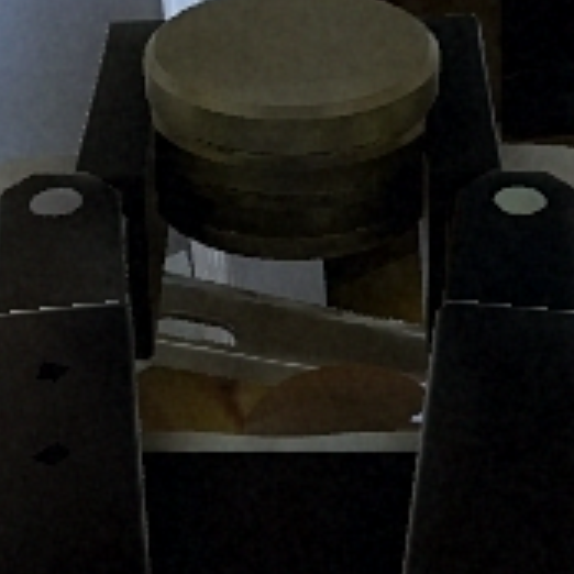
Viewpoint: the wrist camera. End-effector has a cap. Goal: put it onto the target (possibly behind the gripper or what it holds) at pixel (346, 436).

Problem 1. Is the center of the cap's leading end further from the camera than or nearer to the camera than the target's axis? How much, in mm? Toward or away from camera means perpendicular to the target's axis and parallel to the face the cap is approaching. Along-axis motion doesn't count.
0.5 mm further
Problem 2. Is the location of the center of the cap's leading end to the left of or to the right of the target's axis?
Left
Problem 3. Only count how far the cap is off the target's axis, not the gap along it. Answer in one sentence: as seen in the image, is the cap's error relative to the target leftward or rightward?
Its error is leftward.
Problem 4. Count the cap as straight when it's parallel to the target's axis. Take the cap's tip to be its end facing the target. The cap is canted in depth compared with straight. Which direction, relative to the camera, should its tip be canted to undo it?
Away from the camera
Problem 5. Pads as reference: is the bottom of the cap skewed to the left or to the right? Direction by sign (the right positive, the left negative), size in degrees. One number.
0
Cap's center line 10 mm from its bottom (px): (292, 100)
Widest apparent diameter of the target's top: 212 px
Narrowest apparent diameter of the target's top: 154 px
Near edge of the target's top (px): (353, 519)
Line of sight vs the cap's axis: 60°
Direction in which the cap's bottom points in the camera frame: [0.01, 0.94, 0.35]
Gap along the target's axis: 36.1 mm
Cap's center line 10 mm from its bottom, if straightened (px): (286, 104)
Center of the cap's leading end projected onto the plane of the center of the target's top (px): (313, 435)
